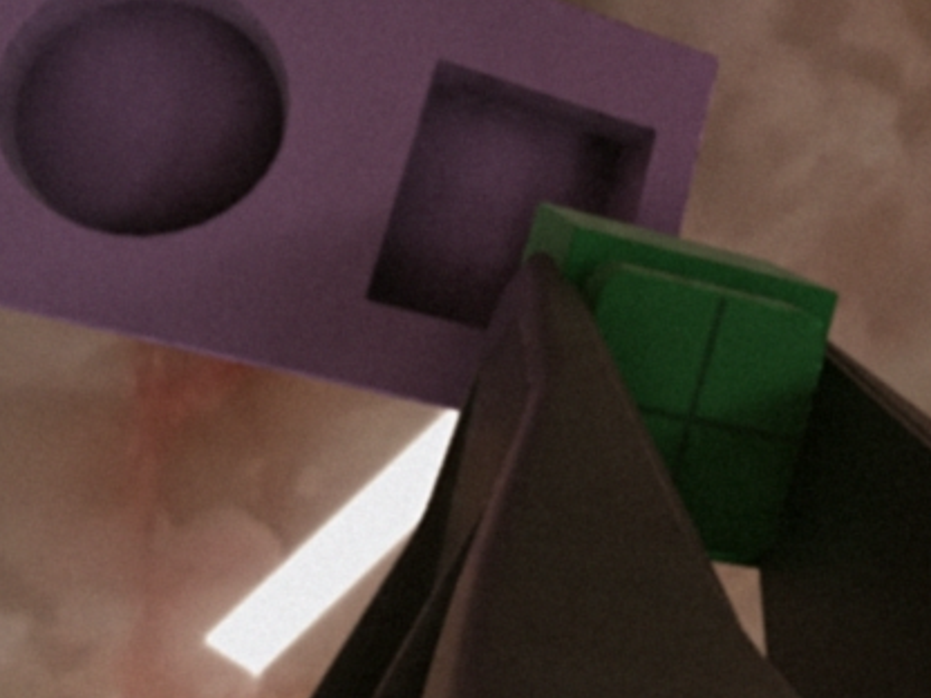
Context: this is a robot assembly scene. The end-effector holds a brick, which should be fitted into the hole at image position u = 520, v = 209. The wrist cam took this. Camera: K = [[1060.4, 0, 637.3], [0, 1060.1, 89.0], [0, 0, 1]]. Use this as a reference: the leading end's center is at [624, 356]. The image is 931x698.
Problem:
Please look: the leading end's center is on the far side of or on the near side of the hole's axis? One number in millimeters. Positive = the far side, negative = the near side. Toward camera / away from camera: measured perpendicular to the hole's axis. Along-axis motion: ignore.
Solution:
+9.9

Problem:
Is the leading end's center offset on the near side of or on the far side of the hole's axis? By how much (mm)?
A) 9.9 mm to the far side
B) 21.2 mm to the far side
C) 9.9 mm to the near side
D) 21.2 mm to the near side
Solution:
A

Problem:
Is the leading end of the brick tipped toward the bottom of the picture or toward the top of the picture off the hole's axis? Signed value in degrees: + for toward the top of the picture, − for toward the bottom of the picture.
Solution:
+12.0

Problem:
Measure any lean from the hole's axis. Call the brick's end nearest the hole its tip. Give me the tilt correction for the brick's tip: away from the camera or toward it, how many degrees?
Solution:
Toward the camera, 4.1°

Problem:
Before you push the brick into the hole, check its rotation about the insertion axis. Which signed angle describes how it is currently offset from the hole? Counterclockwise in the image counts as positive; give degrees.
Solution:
+1.9°

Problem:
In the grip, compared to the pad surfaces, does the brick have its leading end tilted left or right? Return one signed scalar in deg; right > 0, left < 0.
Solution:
-0.3

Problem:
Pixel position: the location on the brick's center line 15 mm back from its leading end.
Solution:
[662, 393]

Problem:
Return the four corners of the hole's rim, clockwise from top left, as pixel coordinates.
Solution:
[437, 57], [657, 130], [602, 360], [364, 299]

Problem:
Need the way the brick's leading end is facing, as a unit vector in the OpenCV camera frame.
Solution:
[-0.29, -0.03, 0.96]

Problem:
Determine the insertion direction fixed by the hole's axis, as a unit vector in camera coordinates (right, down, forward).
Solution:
[-0.36, 0.18, 0.92]

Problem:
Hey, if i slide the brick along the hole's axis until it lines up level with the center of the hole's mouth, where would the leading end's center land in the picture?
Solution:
[594, 351]
